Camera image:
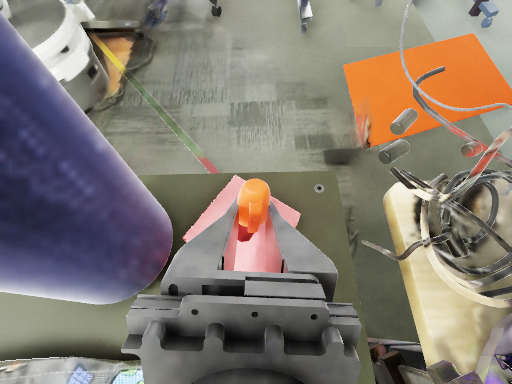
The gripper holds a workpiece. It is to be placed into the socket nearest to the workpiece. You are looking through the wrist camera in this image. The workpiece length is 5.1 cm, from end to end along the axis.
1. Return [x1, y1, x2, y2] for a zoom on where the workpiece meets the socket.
[190, 140, 310, 260]
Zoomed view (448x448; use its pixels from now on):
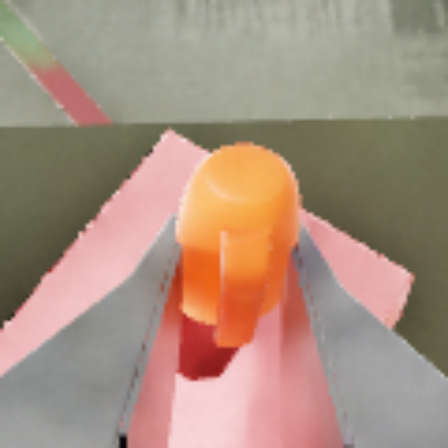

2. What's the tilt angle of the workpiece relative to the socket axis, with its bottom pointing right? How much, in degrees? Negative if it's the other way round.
-4

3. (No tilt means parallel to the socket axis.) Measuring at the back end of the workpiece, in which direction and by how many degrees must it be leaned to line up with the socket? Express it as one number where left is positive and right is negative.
+4°

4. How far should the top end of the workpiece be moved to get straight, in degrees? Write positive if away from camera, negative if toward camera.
+3°

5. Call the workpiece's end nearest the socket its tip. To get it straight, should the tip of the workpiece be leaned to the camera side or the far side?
Lean it 3° to the camera side.

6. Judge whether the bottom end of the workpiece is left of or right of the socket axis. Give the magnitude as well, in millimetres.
6.9 mm right

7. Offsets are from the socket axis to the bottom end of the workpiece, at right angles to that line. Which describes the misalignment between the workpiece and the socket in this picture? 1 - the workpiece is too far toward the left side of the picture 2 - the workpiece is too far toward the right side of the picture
2

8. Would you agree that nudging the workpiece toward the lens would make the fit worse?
No

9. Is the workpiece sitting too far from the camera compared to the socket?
Yes
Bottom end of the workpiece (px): (229, 291)
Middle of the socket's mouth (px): (198, 319)
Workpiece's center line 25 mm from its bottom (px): (237, 242)
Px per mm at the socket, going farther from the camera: 4.7
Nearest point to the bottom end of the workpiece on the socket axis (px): (196, 307)
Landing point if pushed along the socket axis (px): (230, 303)
